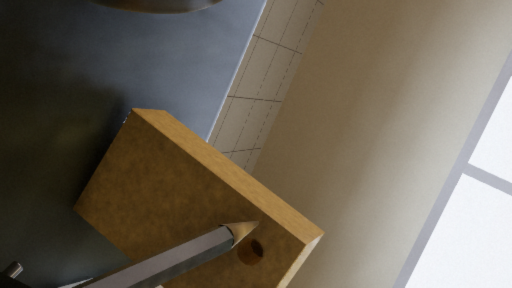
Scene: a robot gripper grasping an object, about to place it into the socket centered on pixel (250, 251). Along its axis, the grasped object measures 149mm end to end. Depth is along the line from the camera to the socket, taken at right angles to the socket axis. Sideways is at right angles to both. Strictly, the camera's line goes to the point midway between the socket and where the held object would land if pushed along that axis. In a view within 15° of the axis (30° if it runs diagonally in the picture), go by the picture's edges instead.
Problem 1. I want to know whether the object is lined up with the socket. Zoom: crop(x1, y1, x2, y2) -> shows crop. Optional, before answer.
crop(190, 140, 330, 280)
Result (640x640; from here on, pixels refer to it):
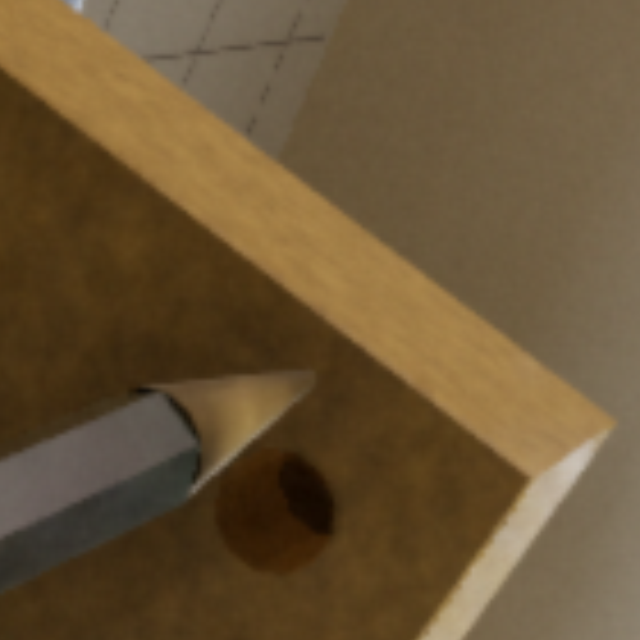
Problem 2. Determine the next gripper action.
Swing the object's rear end 16° toward the viewer, pivoting on its leading end. Shift the object 6.3 mm toward the bottom of the picture and 8.9 mm away from the viewer. Then slide it straight in.
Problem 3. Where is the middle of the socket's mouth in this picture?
[274, 511]
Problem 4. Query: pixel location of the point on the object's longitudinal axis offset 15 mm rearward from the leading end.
[162, 445]
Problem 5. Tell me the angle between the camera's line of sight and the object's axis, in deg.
36
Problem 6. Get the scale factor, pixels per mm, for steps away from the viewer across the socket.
14.8
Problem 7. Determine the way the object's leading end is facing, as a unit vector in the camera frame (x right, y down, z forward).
[0.54, -0.14, 0.83]
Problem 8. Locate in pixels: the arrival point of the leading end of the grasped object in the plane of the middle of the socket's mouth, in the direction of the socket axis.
[349, 360]
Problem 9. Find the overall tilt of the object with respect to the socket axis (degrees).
16
